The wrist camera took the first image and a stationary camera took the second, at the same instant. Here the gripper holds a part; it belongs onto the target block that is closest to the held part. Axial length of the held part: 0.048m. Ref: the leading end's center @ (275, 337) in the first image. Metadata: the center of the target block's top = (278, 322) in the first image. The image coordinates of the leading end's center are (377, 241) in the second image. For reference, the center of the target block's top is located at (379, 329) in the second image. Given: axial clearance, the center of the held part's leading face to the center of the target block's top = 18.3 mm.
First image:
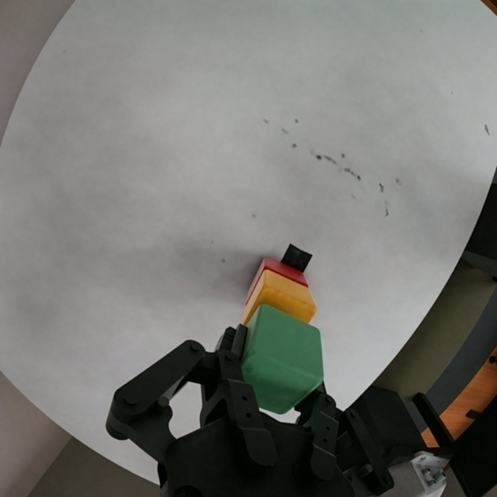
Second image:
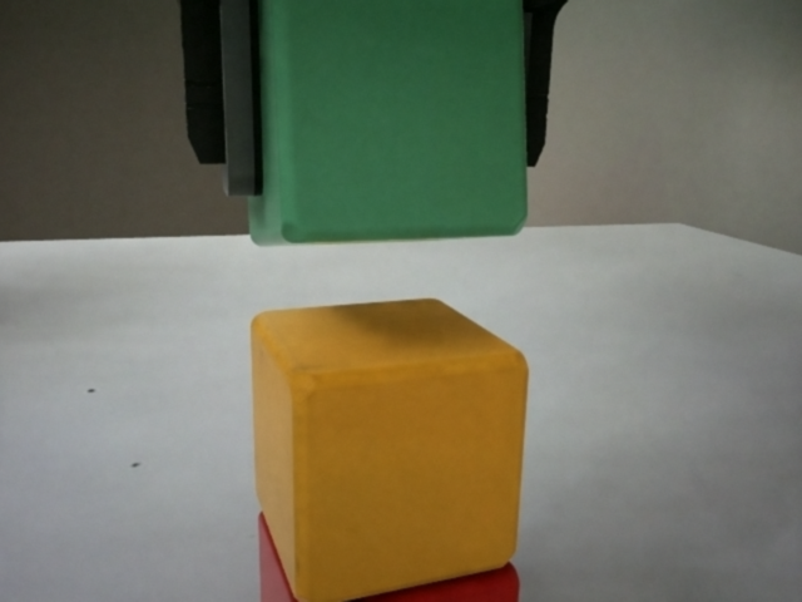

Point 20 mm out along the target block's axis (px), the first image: (278, 335)
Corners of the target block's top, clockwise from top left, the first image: (264, 285), (318, 309), (290, 354), (239, 333)
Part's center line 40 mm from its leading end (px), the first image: (270, 379)
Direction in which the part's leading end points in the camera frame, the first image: [0.17, -0.36, 0.92]
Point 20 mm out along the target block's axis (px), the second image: (381, 237)
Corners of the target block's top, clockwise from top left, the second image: (249, 309), (438, 295), (532, 353), (295, 379)
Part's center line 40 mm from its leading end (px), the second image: (370, 48)
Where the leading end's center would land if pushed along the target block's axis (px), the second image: (376, 324)
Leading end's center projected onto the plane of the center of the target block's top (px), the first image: (275, 325)
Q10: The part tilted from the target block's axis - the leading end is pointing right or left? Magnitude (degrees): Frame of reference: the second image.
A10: Right, 3°
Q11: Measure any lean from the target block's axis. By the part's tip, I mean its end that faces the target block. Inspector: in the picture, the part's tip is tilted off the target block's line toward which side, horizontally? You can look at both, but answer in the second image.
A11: Right
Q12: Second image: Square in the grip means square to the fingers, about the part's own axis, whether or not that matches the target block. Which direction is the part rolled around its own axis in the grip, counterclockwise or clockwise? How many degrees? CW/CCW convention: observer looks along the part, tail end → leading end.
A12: Counterclockwise, 2°
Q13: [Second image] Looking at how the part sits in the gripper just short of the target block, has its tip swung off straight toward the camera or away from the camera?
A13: Its tip has swung 11° toward the camera.
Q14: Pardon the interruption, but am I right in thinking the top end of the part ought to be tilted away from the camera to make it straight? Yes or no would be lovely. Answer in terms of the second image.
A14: No
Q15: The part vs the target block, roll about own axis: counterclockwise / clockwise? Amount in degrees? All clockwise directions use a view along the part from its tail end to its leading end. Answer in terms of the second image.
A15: Clockwise, 2°
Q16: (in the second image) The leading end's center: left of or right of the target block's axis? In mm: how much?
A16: Left, 0.7 mm
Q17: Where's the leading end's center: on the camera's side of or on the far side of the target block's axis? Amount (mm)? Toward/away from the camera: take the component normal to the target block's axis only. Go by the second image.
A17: Far side, 3.5 mm
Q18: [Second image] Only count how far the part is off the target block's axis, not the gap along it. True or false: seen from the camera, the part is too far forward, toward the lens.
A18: False
